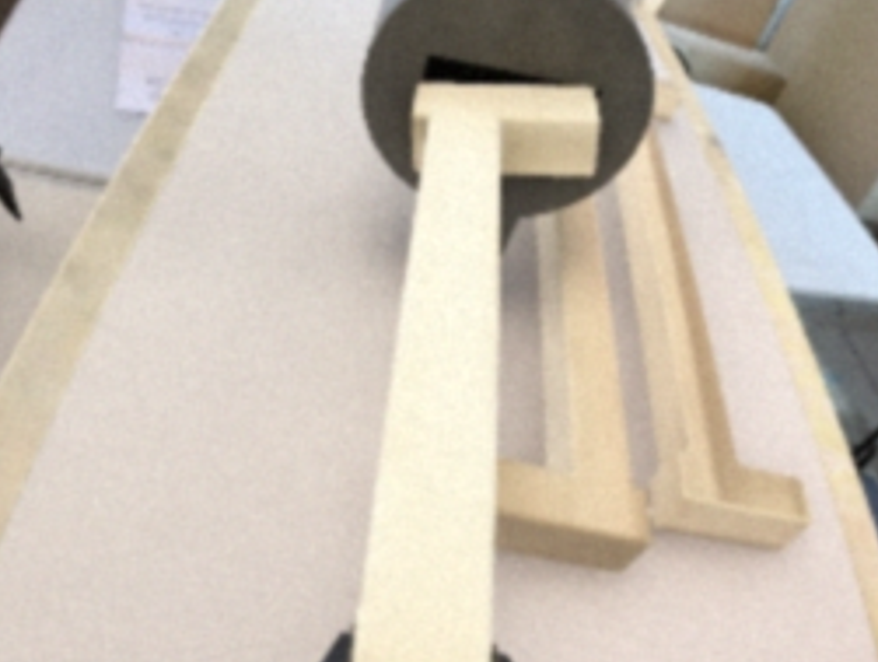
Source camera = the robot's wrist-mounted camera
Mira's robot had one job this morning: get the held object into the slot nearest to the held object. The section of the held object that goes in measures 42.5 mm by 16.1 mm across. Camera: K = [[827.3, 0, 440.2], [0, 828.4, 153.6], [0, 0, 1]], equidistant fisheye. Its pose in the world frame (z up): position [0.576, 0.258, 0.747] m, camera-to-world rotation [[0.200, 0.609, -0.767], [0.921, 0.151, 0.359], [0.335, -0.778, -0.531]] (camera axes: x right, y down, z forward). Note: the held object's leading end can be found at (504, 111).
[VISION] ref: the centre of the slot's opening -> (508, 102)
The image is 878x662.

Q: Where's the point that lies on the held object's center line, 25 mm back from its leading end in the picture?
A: (504, 169)
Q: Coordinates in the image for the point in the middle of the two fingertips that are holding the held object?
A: (417, 643)
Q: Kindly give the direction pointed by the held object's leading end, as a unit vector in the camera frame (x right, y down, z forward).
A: [0.07, -0.55, 0.84]
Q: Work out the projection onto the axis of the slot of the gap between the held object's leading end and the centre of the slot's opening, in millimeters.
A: 0.7
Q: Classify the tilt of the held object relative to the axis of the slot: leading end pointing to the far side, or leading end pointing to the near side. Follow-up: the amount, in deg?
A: 0 deg
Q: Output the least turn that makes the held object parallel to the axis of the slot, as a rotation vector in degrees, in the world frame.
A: [0, 0, 1]
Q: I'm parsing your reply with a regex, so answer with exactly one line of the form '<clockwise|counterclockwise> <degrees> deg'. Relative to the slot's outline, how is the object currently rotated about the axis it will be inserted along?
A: counterclockwise 12 deg
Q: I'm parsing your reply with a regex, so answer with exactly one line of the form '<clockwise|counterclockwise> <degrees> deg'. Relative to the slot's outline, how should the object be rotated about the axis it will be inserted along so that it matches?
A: clockwise 12 deg
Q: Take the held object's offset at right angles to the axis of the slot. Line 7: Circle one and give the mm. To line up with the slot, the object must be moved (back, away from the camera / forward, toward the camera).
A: Forward, toward the camera, 2.3 mm
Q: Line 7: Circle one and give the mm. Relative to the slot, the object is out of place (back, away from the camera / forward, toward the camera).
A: Back, away from the camera, 2.3 mm
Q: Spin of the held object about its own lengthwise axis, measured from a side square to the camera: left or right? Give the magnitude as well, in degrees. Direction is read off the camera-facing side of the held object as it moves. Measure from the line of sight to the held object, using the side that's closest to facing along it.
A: 2 deg right
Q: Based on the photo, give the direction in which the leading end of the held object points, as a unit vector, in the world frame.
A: [-0.96, 0.28, 0.00]
